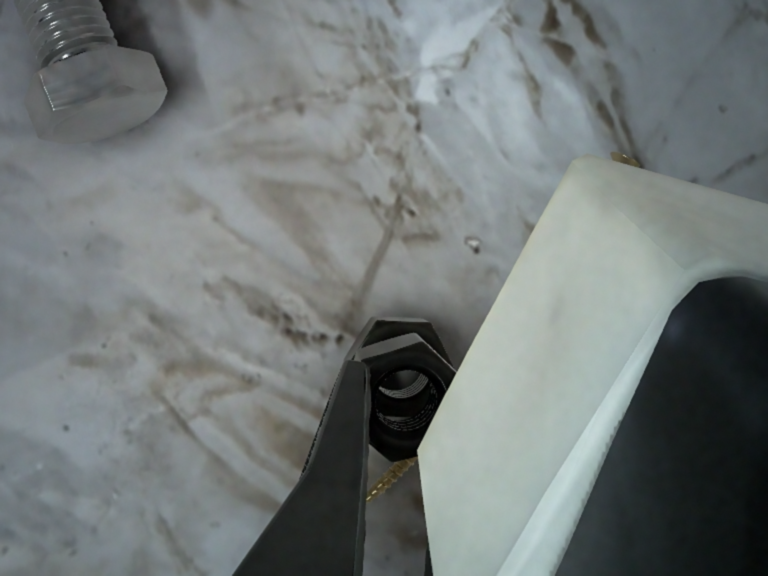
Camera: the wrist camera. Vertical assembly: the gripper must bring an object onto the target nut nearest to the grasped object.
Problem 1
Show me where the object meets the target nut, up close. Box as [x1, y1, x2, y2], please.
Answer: [240, 220, 470, 450]
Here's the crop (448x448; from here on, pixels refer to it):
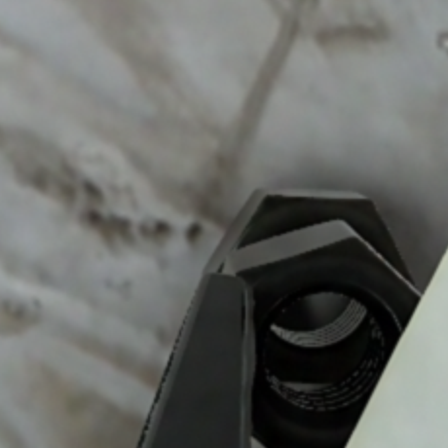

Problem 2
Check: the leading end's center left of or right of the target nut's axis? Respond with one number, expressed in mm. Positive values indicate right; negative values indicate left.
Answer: -2.1

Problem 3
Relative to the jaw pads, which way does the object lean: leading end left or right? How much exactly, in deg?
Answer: 0°

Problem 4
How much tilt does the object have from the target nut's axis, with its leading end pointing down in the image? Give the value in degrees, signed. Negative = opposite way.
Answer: -4

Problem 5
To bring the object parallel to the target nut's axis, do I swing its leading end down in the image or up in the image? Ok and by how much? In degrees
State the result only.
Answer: down, 4°

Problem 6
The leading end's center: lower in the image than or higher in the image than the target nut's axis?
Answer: lower

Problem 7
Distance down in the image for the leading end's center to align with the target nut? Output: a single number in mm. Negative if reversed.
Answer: -2.3

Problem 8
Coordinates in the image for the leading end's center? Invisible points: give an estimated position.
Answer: (310, 328)

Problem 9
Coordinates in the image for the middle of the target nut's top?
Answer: (314, 292)

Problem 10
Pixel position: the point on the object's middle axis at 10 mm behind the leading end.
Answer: (324, 353)

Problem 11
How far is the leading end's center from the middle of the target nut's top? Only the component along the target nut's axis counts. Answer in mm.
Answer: Unclear from nearly end-on: about 0 to 15 mm. A side view would help.

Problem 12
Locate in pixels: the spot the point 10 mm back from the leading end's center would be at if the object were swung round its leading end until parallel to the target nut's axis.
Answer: (325, 346)

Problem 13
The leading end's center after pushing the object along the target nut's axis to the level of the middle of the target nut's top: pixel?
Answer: (296, 312)
